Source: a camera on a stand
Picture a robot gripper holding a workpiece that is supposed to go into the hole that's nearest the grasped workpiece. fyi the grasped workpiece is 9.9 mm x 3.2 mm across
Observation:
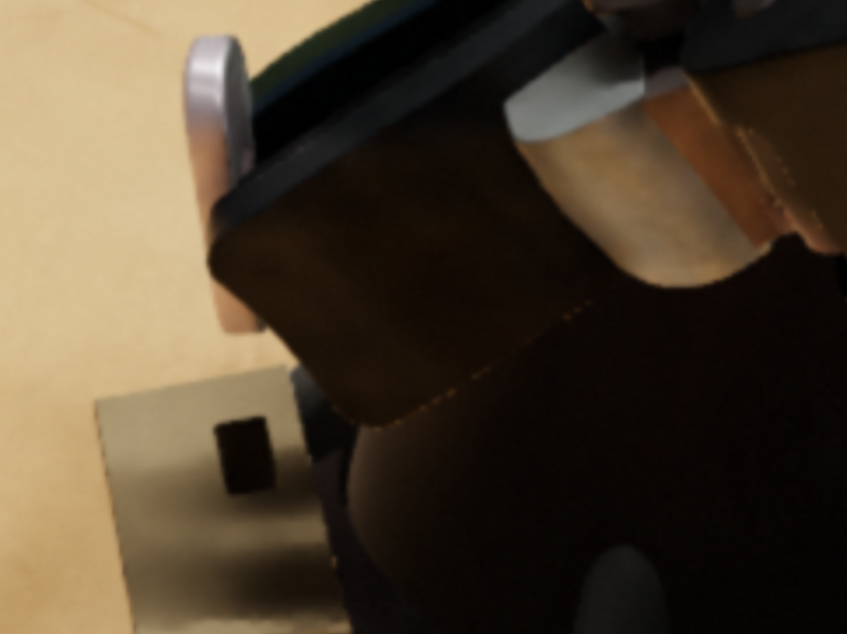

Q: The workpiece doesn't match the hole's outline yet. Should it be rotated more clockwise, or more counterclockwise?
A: It should be rotated more counterclockwise.

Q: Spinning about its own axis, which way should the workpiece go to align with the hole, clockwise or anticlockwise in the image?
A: It should go anticlockwise.

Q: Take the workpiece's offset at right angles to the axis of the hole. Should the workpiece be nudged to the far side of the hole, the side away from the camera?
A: Yes

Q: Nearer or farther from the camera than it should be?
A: nearer

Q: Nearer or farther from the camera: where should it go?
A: farther

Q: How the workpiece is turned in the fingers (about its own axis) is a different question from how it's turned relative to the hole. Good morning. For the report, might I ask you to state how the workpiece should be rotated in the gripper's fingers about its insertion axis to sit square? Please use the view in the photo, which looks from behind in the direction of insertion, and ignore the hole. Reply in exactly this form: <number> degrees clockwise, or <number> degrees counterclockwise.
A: 10 degrees counterclockwise

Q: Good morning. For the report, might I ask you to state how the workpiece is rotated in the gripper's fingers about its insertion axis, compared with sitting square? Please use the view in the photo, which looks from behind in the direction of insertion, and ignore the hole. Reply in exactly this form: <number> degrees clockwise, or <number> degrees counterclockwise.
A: 10 degrees clockwise

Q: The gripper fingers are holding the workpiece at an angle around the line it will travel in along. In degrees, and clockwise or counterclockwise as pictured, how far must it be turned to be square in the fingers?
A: 10 degrees, counterclockwise

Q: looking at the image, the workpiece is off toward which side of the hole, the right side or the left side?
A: the right side

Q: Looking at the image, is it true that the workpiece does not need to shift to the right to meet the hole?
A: Yes
